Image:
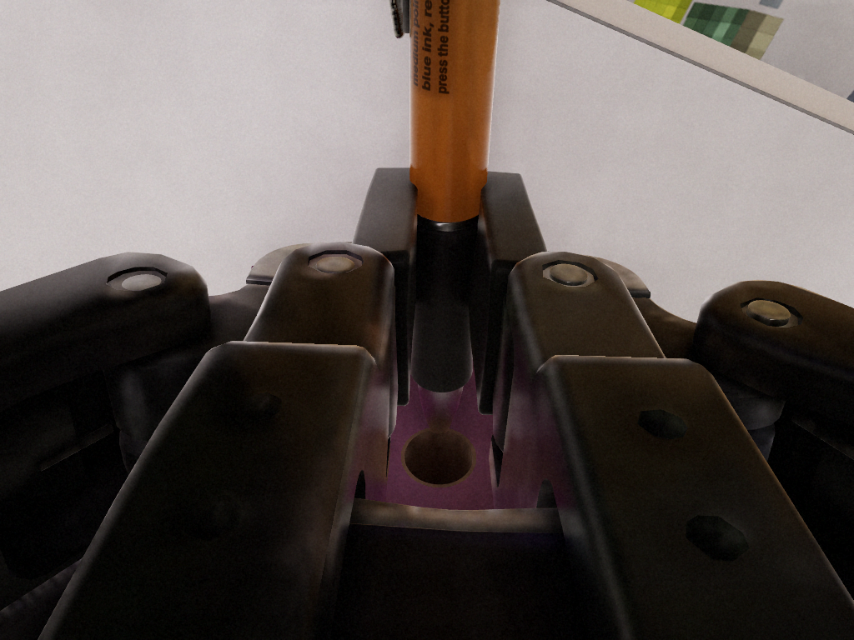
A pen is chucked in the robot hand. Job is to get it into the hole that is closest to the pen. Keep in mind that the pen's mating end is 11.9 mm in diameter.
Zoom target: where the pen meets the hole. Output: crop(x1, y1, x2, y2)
crop(290, 260, 560, 530)
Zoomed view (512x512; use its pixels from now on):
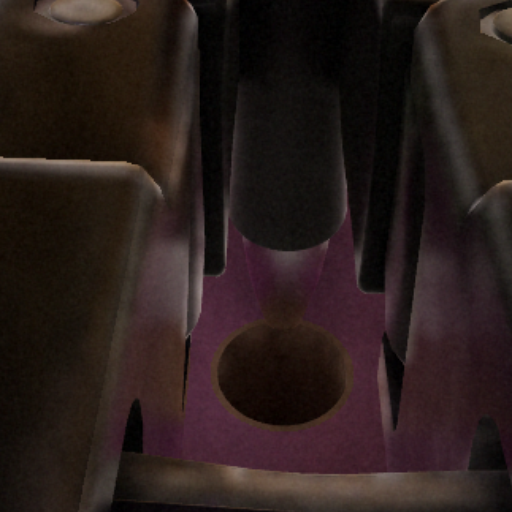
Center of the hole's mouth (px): [282, 372]
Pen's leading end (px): [282, 319]
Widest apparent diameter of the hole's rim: 130 px
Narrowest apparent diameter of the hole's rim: 103 px
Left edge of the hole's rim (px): [217, 369]
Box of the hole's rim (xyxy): [217, 322, 346, 425]
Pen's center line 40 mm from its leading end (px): [293, 26]
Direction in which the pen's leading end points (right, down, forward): [-0.01, 0.76, 0.65]
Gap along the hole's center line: 4 mm
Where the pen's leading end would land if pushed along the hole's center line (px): [281, 344]

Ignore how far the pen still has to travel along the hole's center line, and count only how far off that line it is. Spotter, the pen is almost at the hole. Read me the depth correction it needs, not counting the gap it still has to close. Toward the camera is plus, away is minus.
+4 mm

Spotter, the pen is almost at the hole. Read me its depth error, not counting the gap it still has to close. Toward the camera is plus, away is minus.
-4 mm
